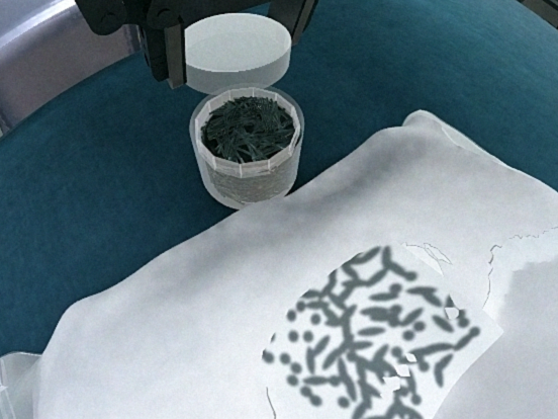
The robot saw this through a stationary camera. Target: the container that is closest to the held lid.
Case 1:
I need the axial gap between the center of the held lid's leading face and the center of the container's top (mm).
12.8 mm
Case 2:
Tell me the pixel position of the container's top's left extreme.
(194, 126)
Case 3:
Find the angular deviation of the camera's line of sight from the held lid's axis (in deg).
56 degrees
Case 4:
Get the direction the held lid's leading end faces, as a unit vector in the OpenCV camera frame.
[-0.19, 0.57, 0.80]
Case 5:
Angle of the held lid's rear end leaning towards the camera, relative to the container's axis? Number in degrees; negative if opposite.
-1
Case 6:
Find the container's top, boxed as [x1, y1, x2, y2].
[194, 87, 299, 165]
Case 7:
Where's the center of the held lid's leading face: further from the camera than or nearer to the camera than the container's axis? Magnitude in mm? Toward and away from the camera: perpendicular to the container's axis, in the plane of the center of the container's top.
Further, 30.2 mm
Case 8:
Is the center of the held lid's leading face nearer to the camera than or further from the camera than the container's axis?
Further
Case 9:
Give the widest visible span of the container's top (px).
105 px
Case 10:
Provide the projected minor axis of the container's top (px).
78 px
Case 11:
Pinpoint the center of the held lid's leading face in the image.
(233, 59)
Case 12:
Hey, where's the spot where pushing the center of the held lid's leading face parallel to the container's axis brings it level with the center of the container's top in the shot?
(234, 79)
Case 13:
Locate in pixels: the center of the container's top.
(246, 122)
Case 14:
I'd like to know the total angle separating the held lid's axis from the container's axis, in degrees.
1 degree
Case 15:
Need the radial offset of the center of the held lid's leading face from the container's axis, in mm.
30.6 mm
